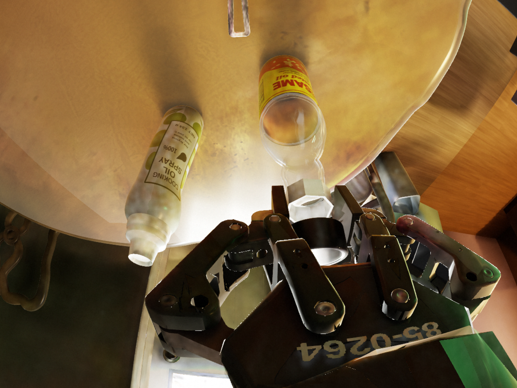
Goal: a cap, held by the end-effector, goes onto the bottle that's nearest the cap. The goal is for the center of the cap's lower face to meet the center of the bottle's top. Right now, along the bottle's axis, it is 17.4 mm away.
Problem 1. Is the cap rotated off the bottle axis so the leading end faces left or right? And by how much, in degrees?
Right, 1°
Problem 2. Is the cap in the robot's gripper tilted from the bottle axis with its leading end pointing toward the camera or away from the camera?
Toward
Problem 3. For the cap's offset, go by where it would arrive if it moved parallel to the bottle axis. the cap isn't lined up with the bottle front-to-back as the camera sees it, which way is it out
forward, toward the camera
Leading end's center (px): (312, 231)
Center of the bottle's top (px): (309, 210)
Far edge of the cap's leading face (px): (314, 242)
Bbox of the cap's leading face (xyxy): [282, 216, 342, 243]
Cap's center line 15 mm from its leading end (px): (315, 255)
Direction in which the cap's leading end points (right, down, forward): [-0.02, -0.80, 0.59]
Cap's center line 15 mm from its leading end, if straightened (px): (316, 254)
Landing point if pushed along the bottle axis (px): (308, 207)
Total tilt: 10°
